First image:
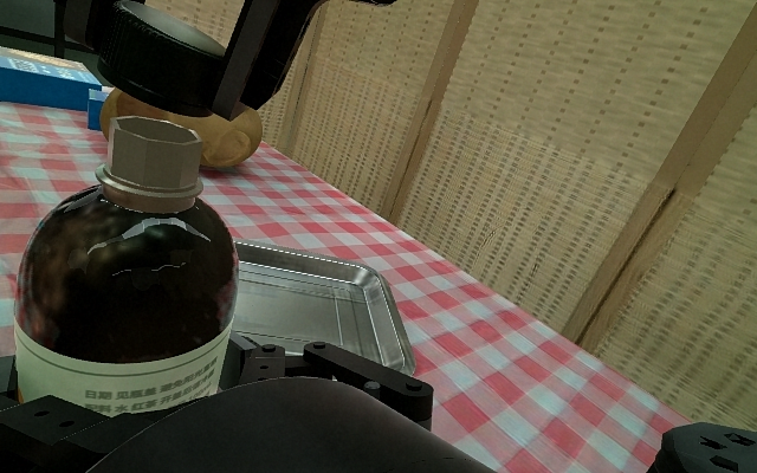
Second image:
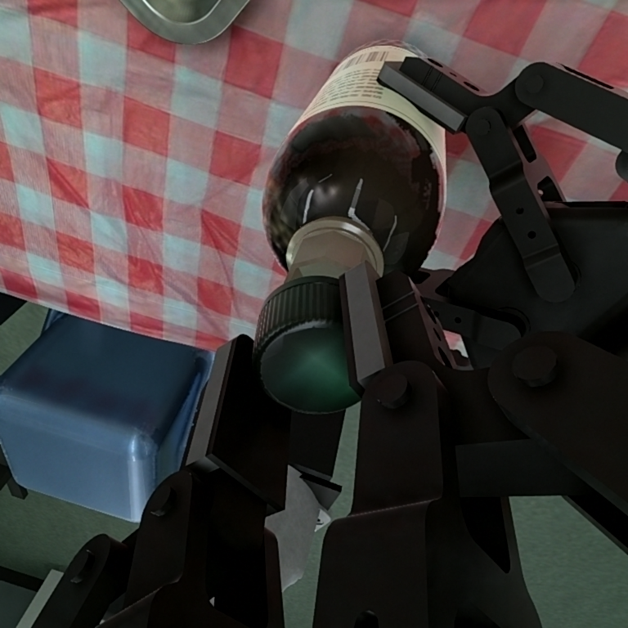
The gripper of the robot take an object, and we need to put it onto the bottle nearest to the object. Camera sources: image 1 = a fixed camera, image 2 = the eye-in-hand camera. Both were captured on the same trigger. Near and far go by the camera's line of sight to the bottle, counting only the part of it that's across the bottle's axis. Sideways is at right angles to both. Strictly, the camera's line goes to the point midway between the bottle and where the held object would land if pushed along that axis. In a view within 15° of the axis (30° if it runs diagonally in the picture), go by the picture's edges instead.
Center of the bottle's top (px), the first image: (158, 129)
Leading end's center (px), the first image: (159, 89)
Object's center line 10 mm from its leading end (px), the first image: (170, 55)
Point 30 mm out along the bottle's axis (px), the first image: (170, 19)
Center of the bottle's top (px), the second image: (324, 294)
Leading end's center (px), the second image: (316, 325)
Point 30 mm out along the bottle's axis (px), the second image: (298, 373)
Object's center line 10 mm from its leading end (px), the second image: (316, 350)
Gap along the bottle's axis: 11.6 mm
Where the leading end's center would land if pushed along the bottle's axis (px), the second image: (325, 298)
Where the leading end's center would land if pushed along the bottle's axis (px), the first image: (155, 129)
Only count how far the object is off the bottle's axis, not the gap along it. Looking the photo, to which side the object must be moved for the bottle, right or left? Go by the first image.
Right
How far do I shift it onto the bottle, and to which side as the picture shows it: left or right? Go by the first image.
0.7 mm to the right
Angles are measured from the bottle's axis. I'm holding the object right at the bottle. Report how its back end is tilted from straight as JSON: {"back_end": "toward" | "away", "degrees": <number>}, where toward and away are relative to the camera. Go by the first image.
{"back_end": "toward", "degrees": 8}
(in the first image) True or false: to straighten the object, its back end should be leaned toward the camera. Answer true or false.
false
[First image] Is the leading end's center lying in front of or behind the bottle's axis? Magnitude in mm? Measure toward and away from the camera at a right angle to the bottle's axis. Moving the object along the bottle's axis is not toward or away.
0.9 mm in front
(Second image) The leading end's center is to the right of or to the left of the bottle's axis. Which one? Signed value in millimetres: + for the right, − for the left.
0.6
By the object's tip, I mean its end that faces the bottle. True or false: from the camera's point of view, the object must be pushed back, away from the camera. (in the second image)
False
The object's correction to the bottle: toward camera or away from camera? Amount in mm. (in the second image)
Toward camera, 1.0 mm.
